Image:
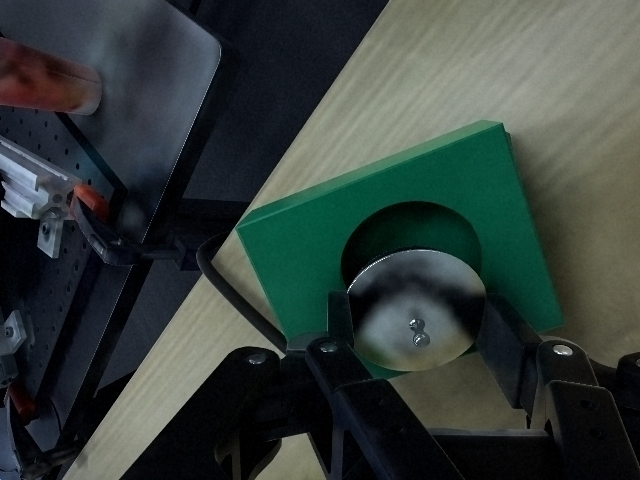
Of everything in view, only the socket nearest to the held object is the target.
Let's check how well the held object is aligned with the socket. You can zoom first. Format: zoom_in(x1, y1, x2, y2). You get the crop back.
zoom_in(250, 70, 600, 420)
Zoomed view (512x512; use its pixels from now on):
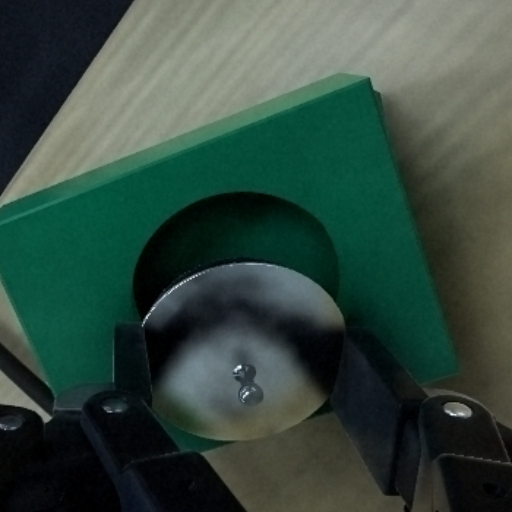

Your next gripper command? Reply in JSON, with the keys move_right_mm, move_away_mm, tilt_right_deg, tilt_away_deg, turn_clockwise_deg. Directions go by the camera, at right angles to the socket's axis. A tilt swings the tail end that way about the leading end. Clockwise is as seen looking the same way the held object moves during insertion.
{"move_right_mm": 3.6, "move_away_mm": -8.5, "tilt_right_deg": -1, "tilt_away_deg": -11, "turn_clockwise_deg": 0}

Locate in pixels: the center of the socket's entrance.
(239, 298)

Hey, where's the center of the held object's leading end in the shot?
(235, 339)

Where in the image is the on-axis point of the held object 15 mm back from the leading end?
(245, 376)

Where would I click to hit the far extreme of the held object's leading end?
(254, 410)

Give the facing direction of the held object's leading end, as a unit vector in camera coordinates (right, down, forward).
[0.01, -0.44, 0.90]

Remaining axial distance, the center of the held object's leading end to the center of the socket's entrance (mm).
4.8 mm

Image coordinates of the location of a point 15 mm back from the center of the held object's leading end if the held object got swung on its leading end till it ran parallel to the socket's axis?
(241, 365)

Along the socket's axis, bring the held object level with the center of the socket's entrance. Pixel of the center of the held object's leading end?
(233, 332)

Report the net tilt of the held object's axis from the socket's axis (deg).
11
